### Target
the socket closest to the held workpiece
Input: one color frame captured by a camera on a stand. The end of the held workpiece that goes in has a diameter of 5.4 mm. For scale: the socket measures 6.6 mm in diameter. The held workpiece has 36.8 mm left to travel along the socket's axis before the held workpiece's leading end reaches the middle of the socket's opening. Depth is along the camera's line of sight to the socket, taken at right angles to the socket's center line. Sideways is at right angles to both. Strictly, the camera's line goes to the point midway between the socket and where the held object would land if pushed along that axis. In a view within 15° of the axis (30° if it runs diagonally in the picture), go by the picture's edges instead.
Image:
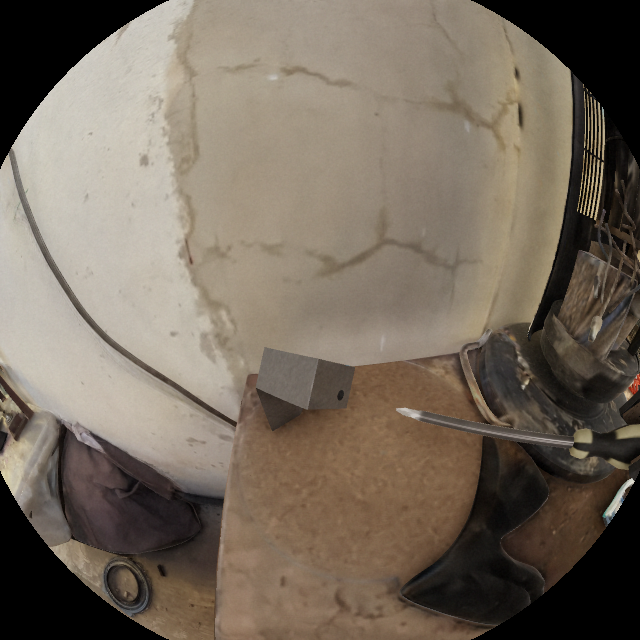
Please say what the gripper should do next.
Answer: Shift the held workpiece 2.0 mm away from the camera. Then slide it straight in.
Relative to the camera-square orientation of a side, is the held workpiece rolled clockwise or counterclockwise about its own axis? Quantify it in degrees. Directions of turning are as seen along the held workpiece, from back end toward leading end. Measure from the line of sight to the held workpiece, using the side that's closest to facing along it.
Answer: Can't tell exactly from this view: probably between 24° clockwise and 20° counterclockwise. I'd look again from closer, or from another side.
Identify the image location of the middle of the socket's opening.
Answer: (340, 395)
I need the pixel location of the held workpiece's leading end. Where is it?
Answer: (396, 409)
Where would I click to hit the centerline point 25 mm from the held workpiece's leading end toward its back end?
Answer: (442, 421)
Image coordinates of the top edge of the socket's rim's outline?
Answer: (342, 390)
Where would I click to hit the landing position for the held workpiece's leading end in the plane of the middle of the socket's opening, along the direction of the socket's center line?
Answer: (339, 394)
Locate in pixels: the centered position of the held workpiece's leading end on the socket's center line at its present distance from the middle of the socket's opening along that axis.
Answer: (397, 410)
